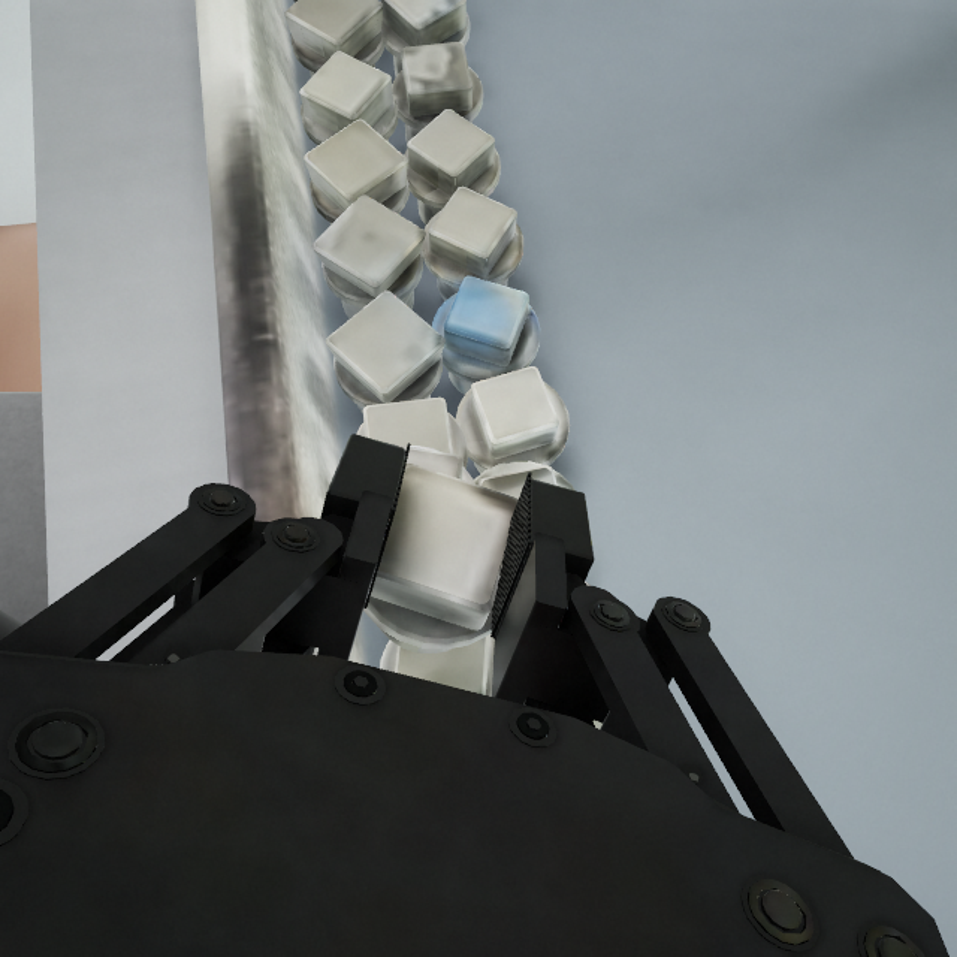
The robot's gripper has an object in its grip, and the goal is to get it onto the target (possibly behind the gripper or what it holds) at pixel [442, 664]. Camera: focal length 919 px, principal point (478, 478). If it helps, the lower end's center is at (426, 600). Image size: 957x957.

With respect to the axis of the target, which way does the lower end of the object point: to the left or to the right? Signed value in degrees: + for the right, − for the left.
-7
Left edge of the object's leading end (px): (369, 597)
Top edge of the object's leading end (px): (427, 548)
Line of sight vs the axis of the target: 12°
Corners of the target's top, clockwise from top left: (401, 616), (490, 622), (484, 714), (391, 707)
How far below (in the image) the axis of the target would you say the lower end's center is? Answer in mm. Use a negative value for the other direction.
-4.8
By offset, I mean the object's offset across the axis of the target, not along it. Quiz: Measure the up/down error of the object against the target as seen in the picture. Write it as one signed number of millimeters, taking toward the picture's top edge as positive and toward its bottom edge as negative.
+4.8 mm
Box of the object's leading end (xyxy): [369, 548, 482, 655]
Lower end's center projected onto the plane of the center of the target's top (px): (430, 640)
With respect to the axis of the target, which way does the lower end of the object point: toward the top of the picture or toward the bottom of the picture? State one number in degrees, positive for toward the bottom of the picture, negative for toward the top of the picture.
+5
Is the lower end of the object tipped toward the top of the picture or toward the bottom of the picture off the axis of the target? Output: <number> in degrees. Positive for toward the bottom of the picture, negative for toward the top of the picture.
+5
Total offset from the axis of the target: 5.4 mm
